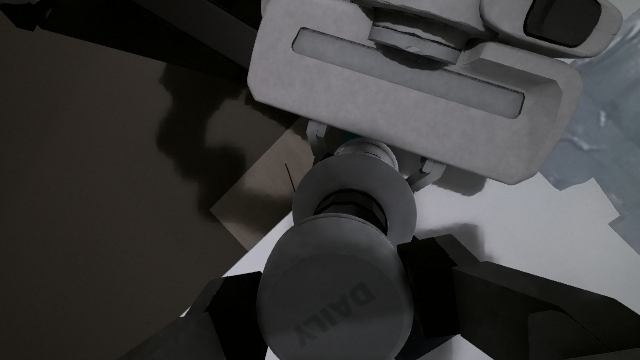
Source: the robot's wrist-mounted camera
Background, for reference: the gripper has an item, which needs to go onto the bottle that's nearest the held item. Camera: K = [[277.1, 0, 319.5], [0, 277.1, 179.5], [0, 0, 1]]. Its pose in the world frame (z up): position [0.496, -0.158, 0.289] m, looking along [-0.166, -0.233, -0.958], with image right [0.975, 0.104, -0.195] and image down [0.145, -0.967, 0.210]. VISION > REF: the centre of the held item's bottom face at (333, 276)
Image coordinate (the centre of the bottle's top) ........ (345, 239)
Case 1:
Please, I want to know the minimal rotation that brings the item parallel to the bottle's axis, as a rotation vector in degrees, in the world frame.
[3, -8, 0]

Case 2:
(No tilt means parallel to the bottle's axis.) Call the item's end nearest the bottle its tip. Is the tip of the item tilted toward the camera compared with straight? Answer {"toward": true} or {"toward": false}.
{"toward": false}

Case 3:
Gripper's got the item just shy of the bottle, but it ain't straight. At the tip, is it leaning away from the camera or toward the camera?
Away

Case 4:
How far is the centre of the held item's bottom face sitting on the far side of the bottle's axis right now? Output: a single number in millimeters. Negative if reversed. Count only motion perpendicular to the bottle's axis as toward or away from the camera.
-3.2

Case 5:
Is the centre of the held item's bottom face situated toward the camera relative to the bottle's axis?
yes

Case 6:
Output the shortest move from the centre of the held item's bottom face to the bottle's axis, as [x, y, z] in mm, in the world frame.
[0.5, -3.2, 0.0]

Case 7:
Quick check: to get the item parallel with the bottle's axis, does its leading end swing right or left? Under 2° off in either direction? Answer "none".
right

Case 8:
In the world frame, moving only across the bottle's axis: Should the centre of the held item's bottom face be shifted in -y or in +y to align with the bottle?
-y
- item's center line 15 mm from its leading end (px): (333, 307)
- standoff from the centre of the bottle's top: 33.8 mm
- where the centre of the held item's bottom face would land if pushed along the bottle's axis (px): (345, 232)
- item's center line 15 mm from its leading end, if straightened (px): (324, 309)
